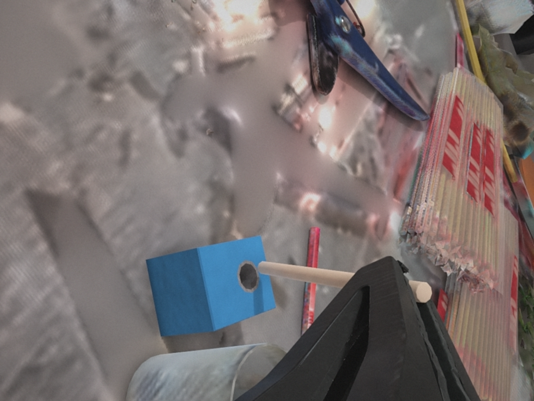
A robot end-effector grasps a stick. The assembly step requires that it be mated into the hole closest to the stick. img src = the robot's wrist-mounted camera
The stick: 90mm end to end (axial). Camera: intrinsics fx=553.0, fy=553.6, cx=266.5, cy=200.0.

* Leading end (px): (262, 267)
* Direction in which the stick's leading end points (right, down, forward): [-0.42, 0.05, 0.91]
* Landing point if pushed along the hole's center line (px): (252, 269)
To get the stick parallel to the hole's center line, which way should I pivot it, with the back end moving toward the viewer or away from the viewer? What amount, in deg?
28 deg away
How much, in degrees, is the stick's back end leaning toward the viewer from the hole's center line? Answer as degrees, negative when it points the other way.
28
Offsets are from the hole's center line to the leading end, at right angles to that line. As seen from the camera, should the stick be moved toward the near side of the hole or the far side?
near
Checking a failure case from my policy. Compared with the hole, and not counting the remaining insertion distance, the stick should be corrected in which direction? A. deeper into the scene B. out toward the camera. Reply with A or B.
B
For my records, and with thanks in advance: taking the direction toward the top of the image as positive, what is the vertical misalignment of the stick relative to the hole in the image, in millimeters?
+2 mm
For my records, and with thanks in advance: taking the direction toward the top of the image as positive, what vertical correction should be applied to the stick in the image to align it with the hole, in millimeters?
-2 mm
